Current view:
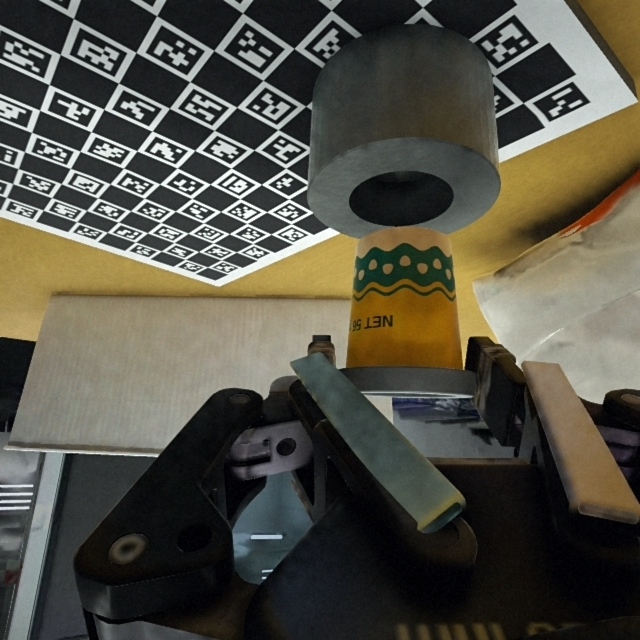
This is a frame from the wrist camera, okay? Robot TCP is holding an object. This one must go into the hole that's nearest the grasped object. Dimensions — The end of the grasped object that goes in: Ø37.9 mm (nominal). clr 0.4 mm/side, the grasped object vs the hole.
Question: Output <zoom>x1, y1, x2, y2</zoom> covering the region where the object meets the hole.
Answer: <zoom>280, 150, 600, 470</zoom>
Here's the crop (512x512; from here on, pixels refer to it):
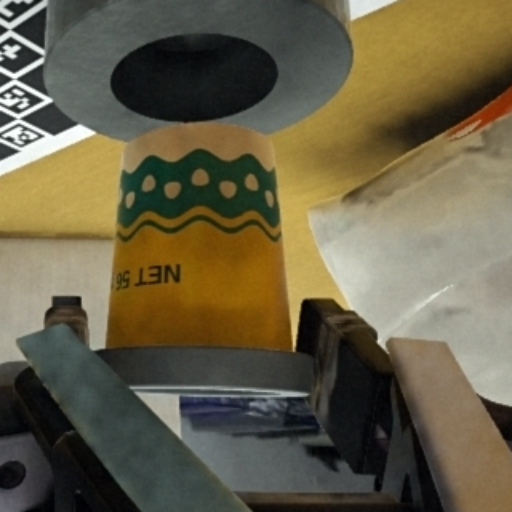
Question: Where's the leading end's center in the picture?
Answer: (196, 151)
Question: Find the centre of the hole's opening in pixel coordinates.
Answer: (192, 82)
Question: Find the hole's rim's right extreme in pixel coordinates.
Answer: (277, 77)
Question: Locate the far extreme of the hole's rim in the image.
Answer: (192, 122)
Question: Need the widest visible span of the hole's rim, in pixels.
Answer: 168
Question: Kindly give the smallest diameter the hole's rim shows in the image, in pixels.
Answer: 88
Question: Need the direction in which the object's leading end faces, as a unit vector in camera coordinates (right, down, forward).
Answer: [0.03, -0.98, 0.20]
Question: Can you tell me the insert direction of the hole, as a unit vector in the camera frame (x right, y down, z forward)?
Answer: [0.04, -0.96, 0.28]
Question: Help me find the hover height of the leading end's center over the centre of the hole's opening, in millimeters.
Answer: 15.0
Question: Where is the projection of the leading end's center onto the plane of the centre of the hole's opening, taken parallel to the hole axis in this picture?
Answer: (195, 95)
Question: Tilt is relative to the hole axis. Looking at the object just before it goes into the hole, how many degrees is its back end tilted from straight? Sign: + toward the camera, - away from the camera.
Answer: -4.7°
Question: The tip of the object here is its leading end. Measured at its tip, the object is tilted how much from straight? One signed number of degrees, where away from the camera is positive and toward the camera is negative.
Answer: -4.7°
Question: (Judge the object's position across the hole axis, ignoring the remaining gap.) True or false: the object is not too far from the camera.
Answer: False
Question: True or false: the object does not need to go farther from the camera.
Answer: True
